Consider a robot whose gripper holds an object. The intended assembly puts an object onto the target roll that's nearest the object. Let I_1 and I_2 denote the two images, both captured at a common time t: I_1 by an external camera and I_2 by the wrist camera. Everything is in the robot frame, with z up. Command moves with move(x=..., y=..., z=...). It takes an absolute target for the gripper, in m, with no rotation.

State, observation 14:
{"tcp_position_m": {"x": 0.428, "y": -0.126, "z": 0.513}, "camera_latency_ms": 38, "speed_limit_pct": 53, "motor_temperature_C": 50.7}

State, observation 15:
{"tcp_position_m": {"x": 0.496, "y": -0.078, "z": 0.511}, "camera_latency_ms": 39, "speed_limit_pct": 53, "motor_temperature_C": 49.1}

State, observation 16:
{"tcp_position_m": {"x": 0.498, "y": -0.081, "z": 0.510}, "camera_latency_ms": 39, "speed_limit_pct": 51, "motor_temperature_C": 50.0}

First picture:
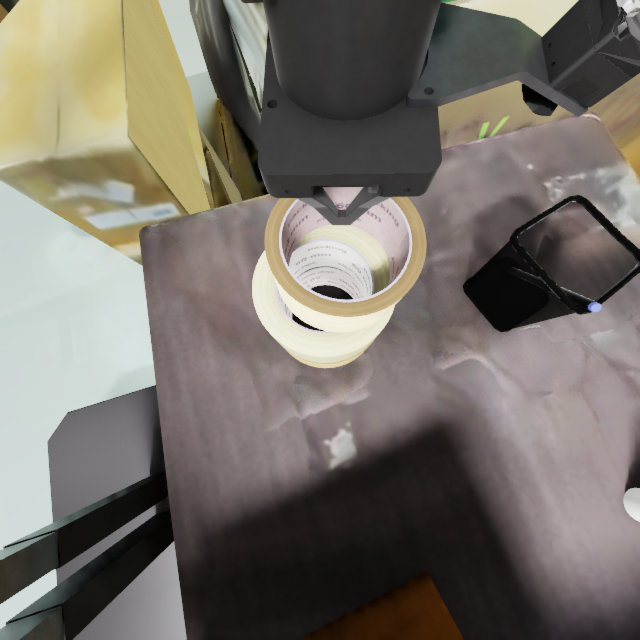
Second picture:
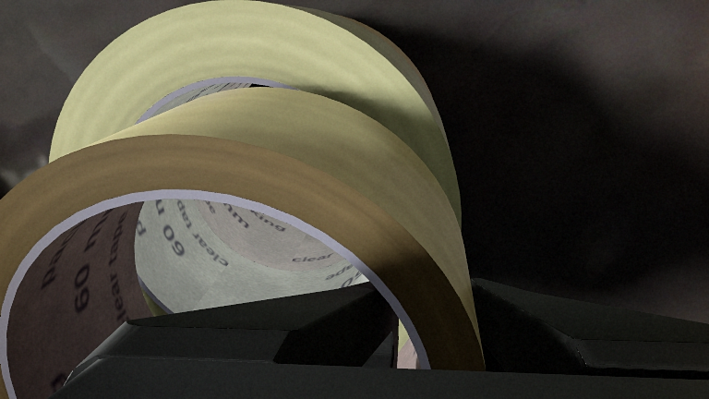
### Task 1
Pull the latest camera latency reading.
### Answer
39 ms
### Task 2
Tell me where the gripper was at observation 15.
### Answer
{"x": 0.496, "y": -0.078, "z": 0.511}
